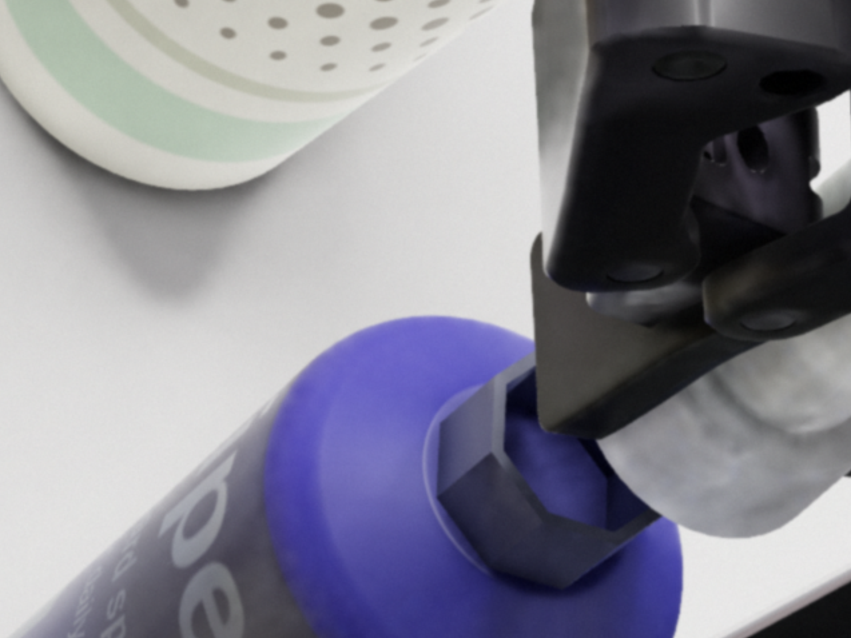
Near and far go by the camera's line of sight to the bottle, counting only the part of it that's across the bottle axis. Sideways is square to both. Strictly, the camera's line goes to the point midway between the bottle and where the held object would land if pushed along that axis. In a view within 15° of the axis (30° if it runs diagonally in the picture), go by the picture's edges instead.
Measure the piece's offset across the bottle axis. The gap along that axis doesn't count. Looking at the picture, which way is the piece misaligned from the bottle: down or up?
Down

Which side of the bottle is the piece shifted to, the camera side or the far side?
The far side, 2 mm.

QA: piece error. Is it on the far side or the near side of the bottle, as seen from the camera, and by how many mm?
Far side, 2 mm

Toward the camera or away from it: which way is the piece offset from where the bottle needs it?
Away
